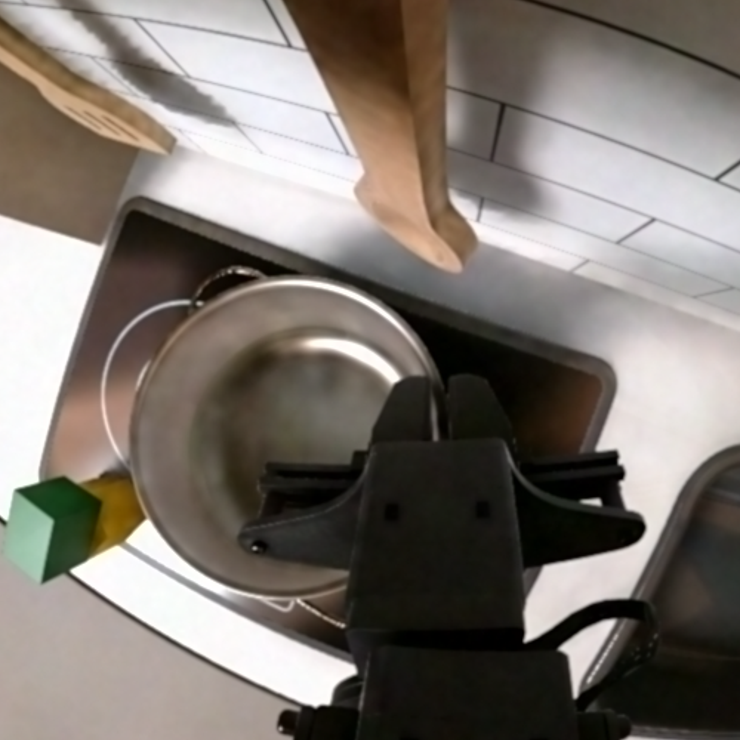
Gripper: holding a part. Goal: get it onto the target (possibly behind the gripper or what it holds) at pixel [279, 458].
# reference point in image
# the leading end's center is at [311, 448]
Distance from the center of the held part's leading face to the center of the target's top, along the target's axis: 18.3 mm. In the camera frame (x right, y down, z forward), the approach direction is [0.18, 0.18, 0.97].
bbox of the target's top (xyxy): [42, 205, 606, 691]
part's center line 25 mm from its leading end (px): [295, 441]
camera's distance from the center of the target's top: 26.6 cm
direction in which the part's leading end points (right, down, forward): [0.18, 0.48, 0.86]
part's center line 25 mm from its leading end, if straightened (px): [295, 460]
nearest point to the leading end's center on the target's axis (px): [266, 466]
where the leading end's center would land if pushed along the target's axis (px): [321, 441]
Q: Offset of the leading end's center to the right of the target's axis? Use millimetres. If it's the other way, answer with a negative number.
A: 21.0
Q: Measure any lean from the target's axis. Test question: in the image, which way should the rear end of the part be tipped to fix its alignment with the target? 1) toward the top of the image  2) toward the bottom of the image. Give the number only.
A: 2
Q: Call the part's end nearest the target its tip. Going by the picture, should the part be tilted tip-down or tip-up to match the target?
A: tip-up
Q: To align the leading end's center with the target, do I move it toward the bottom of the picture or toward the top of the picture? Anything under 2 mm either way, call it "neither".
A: down
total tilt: 18°
